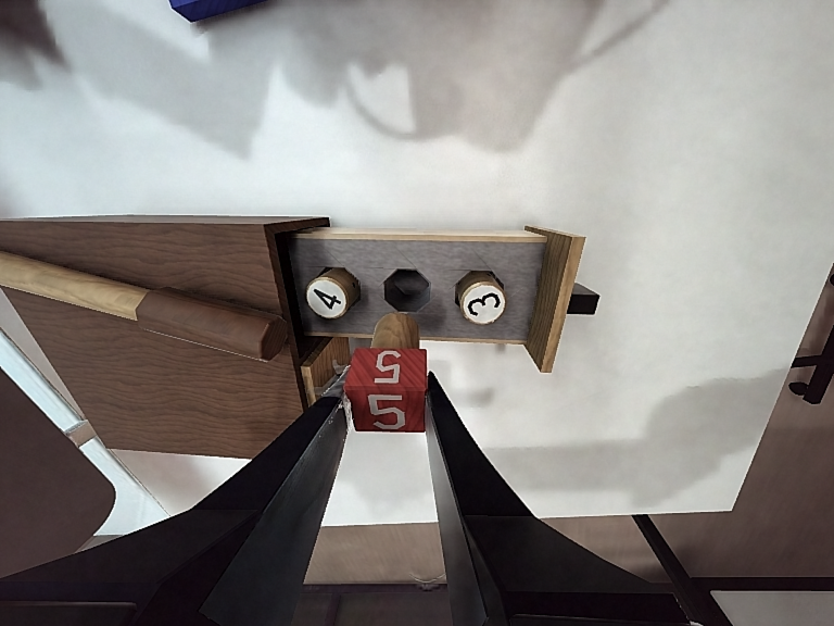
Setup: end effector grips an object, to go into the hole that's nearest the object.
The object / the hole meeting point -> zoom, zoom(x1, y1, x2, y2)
zoom(300, 240, 510, 450)
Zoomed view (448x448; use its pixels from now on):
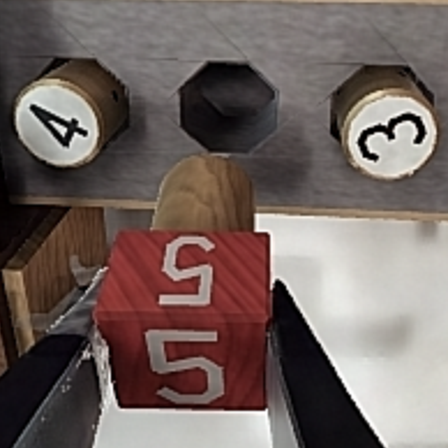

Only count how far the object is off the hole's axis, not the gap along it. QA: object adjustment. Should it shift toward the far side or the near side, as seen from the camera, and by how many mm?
Near side, 12.0 mm

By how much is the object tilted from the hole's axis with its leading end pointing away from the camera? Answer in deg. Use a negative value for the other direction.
-12

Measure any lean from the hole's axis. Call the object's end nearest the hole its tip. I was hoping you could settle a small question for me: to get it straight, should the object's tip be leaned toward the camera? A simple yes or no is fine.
No

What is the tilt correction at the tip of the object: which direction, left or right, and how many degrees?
Right, 7°

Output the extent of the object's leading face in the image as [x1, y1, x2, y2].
[166, 151, 252, 218]

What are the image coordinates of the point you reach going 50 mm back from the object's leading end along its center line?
(187, 364)

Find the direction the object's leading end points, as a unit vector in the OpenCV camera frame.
[0.02, -0.60, 0.80]

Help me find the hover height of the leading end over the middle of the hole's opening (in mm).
26.4 mm

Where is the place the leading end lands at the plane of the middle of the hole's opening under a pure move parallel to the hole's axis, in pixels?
(221, 147)
